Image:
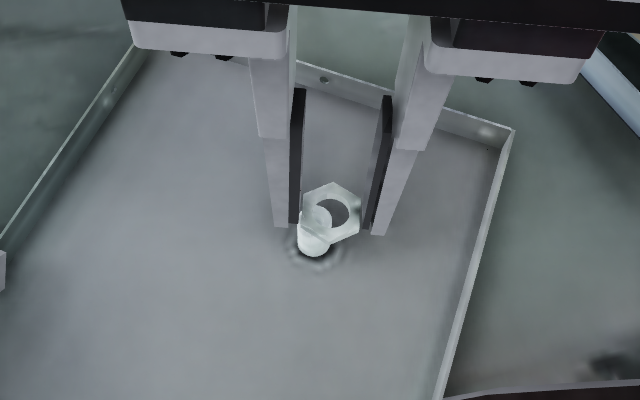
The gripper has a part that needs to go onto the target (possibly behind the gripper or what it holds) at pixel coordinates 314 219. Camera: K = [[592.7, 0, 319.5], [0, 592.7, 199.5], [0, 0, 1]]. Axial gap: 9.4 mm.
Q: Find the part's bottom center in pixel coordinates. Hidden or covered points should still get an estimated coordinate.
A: (330, 215)
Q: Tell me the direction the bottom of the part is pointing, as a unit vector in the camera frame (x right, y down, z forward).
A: [-0.03, 0.46, 0.89]
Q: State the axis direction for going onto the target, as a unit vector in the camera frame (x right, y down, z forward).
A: [-0.02, 0.46, 0.89]
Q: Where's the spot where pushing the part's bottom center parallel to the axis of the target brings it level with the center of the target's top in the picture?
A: (329, 228)
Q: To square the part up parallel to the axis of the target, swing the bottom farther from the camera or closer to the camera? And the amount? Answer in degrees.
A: closer, 0.1°
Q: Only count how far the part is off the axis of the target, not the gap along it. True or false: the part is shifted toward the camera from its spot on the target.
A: True
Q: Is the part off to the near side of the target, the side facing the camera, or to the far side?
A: near
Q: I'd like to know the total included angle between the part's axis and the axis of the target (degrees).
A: 0.5°
